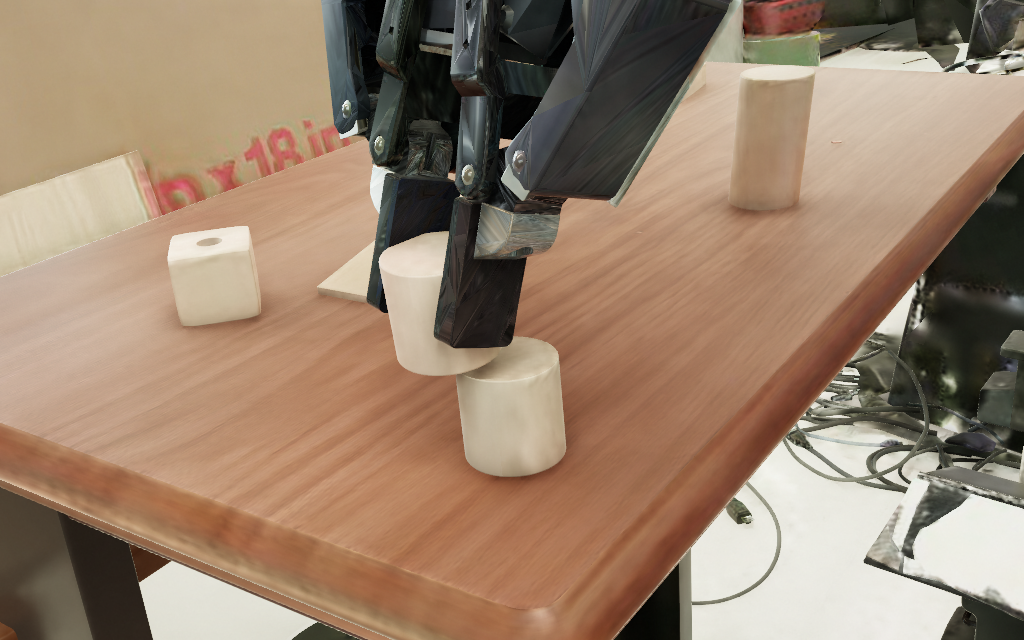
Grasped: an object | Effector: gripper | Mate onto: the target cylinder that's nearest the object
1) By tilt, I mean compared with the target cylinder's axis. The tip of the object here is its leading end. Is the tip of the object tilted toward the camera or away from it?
away
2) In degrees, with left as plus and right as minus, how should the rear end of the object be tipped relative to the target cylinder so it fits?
-2.5°
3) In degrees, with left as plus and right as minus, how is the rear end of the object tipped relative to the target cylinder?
+2.5°
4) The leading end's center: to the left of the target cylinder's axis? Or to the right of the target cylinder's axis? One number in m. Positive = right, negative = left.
-0.015
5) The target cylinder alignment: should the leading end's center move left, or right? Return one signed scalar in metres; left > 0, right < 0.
-0.015
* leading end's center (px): [450, 350]
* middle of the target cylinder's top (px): [506, 357]
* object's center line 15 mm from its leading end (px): [442, 301]
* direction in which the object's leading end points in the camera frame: [0.11, 0.89, 0.45]
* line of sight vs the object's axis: 62.3 degrees
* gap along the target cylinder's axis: 0.003 m
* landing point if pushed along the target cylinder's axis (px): [451, 361]
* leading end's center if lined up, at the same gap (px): [505, 346]
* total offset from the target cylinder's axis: 0.015 m
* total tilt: 4.2 degrees
